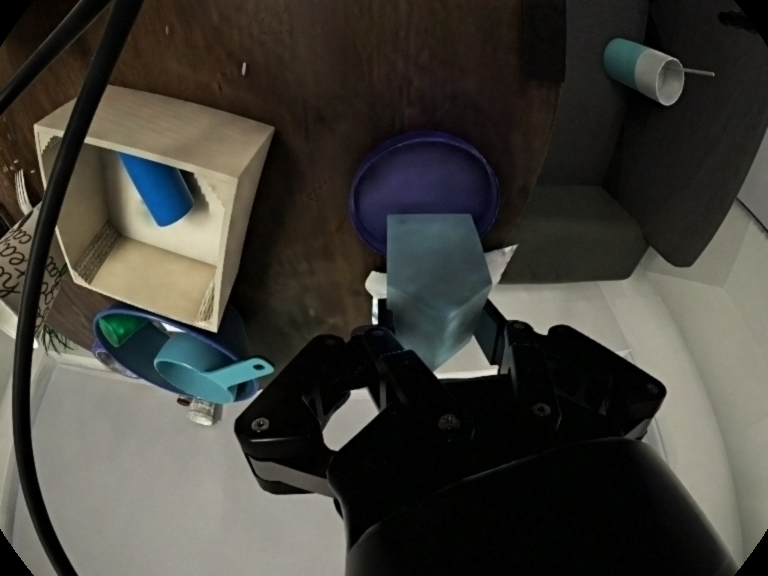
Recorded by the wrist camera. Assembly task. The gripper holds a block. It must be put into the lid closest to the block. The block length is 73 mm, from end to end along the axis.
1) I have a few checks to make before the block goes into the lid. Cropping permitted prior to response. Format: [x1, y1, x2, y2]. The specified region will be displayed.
[210, 70, 540, 400]
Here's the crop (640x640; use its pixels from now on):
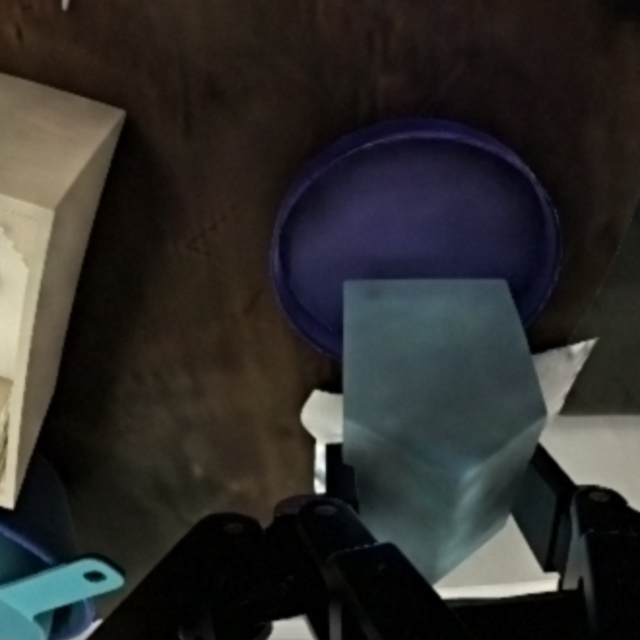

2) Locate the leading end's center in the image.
(419, 340)

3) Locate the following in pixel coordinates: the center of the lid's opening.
(419, 271)

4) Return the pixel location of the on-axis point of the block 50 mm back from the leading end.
(440, 467)

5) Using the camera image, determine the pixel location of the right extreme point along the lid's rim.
(558, 246)

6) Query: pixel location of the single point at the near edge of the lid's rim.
(391, 141)

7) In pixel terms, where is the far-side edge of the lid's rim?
(438, 370)

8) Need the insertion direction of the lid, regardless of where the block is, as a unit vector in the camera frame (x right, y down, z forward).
[-0.03, -0.76, 0.65]

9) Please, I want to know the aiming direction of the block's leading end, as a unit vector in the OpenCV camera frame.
[-0.03, -0.76, 0.65]

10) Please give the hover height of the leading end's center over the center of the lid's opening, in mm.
13 mm

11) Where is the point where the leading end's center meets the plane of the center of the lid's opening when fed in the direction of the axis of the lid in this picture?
(414, 315)

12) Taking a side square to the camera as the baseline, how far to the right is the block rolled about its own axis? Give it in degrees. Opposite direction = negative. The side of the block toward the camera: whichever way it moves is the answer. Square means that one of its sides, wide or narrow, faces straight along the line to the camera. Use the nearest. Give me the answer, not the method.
12.7

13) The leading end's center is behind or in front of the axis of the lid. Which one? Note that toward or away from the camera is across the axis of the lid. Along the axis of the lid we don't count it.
Behind

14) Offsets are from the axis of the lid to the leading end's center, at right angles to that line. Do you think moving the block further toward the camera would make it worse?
No

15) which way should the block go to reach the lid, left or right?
right

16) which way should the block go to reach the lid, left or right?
right
